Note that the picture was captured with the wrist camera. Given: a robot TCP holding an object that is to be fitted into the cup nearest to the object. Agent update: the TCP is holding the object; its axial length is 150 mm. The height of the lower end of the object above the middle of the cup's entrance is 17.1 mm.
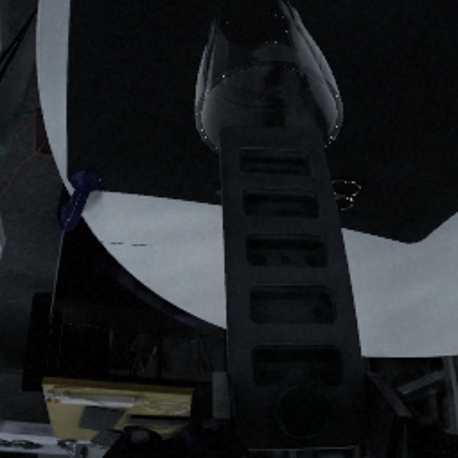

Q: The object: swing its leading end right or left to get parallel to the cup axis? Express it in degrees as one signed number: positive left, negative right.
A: 0
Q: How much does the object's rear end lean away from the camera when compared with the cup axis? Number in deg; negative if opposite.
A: -1
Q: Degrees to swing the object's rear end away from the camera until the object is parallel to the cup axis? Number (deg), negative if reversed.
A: +1
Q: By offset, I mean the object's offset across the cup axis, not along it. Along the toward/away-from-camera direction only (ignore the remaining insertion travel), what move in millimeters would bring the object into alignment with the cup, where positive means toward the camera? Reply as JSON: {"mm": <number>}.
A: {"mm": -9.4}
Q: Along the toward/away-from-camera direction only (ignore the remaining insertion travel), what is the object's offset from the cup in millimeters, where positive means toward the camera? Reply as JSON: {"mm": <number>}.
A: {"mm": 9.4}
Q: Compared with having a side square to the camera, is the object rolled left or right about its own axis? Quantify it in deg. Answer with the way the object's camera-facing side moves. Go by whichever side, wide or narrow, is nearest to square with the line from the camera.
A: 14° right
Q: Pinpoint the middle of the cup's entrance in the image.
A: (269,120)
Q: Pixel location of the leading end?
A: (269,129)
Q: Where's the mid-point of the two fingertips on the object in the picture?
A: (292,394)
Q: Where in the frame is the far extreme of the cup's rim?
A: (276,164)
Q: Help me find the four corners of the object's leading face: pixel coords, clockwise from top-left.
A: (225,124), (313,129), (311,135), (224,130)
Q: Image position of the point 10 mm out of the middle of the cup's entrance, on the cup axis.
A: (271,132)
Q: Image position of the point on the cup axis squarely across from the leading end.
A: (273,142)
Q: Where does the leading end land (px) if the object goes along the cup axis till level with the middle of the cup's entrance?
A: (265,107)
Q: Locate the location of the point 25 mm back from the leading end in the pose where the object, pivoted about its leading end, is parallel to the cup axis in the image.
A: (274,166)
